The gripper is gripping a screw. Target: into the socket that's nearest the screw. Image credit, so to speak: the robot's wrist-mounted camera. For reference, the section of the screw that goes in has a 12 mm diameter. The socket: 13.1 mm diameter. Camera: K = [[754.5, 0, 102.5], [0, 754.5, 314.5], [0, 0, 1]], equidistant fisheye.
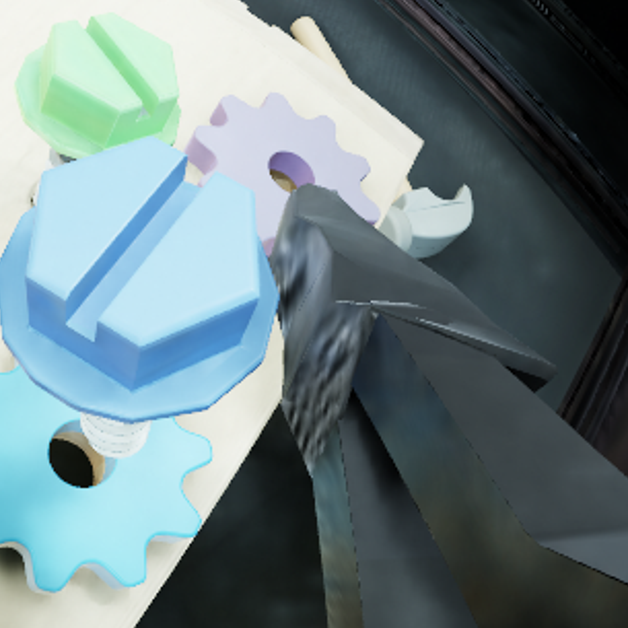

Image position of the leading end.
[116, 430]
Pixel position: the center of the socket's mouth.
[82, 453]
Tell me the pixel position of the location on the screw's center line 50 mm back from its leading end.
[143, 277]
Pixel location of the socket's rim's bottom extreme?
[82, 487]
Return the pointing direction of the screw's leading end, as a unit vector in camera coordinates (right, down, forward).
[-0.05, 0.49, 0.87]
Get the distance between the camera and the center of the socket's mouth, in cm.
14.4 cm
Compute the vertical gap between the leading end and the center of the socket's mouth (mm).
14 mm
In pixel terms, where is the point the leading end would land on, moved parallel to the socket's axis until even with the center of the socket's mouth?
[96, 449]
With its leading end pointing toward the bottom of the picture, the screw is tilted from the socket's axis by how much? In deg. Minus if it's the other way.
5
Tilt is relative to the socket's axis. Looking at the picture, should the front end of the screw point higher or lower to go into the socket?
higher
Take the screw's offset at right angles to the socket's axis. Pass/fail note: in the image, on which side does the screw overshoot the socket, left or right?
Right
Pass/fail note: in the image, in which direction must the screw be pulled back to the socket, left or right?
Left
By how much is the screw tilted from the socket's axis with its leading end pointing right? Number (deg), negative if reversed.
12
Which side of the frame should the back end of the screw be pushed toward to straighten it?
Right
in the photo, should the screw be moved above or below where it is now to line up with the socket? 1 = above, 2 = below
2
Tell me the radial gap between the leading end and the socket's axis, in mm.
3 mm
